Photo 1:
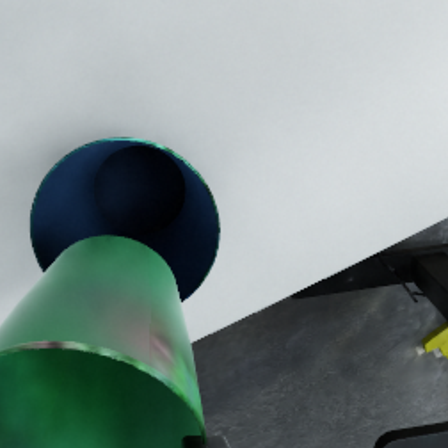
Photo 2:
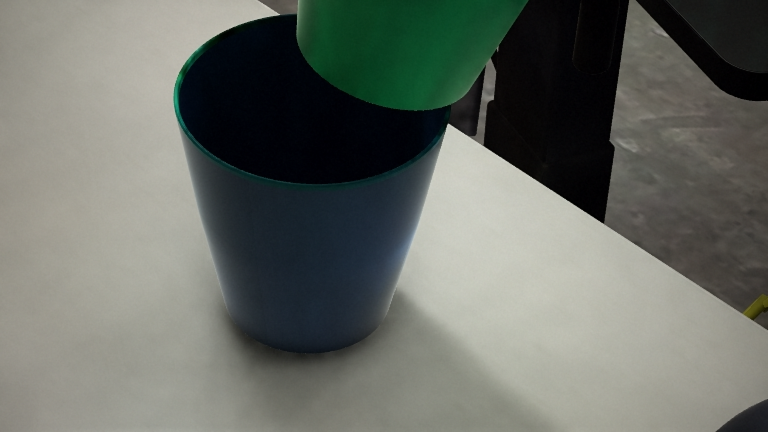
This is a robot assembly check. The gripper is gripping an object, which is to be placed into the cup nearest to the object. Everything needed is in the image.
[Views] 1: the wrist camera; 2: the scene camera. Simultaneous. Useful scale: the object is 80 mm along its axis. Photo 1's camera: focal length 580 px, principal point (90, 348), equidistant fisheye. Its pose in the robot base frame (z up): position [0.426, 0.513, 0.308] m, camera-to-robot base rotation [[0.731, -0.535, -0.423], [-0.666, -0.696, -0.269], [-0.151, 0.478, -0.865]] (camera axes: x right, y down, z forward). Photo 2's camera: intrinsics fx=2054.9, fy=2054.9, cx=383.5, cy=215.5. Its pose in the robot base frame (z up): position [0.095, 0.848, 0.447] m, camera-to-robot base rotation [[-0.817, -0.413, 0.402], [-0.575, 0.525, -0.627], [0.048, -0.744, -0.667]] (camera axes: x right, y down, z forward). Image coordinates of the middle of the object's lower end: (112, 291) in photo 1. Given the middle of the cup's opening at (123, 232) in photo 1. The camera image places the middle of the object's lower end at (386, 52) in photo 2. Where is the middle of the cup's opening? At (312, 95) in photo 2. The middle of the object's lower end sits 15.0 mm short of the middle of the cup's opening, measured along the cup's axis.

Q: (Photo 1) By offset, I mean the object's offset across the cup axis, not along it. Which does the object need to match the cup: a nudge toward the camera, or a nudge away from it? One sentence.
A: It needs a nudge toward the camera.
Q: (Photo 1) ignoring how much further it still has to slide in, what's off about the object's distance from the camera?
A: it's too far
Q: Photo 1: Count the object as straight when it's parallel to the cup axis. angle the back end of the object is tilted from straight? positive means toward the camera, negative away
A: -12°
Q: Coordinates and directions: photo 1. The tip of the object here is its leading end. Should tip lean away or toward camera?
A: away
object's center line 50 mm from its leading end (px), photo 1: (92, 377)
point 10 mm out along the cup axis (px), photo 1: (121, 240)
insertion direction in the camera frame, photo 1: [0.15, -0.48, 0.87]
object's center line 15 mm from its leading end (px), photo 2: (399, 9)
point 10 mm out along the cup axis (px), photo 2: (313, 67)
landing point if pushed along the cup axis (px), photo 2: (383, 93)
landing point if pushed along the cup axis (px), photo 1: (116, 277)
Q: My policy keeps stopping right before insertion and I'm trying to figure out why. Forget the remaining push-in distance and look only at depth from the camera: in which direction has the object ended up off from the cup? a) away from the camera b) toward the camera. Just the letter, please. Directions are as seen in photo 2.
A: a
